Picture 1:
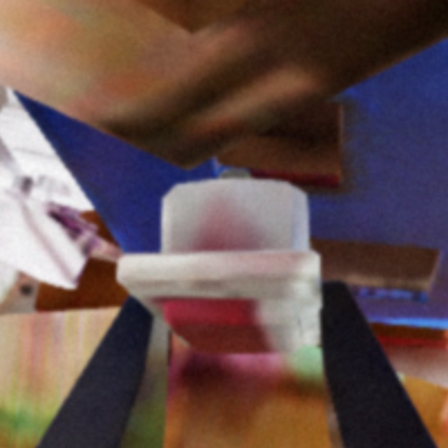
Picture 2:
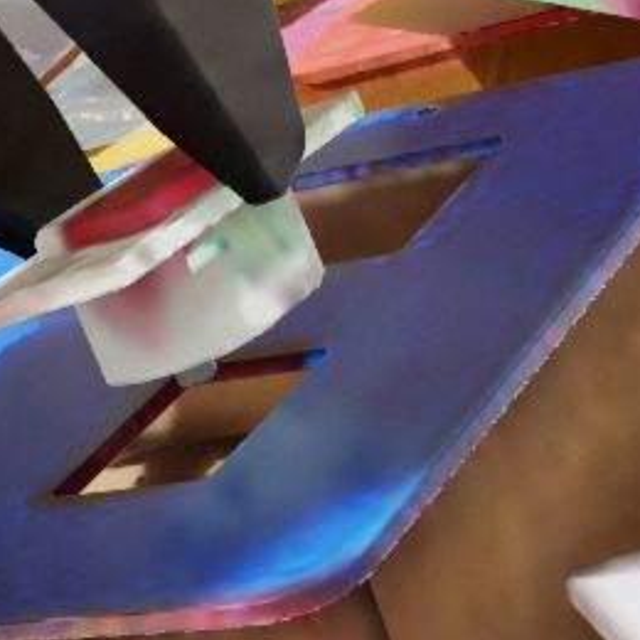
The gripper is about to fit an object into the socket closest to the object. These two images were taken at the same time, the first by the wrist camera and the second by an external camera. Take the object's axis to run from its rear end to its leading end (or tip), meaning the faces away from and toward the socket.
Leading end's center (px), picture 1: [238, 186]
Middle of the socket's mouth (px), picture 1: [272, 144]
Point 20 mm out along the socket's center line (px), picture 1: [259, 280]
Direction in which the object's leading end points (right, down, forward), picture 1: [-0.01, -0.88, 0.47]
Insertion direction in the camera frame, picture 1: [0.11, -0.86, 0.50]
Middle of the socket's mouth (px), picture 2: [194, 421]
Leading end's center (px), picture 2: [230, 355]
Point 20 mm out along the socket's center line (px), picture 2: [134, 254]
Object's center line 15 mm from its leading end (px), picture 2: [175, 230]
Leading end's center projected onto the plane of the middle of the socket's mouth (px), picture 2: [246, 401]
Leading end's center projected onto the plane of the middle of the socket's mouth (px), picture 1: [243, 151]

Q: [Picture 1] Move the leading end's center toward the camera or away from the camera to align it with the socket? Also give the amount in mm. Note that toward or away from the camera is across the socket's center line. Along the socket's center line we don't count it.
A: Toward, 4 mm

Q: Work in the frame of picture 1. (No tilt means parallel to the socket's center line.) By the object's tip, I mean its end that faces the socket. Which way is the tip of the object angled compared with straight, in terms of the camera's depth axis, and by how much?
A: Toward the camera, 2°

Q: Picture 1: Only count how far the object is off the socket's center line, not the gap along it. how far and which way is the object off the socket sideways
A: 4 mm left

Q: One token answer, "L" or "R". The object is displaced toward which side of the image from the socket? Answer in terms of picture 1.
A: L

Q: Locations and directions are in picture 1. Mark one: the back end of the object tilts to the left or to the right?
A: right

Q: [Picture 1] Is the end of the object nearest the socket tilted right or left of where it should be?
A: left

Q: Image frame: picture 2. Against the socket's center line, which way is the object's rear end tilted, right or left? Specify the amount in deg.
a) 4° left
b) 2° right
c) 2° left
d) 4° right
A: a

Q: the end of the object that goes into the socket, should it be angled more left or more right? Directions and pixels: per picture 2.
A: left
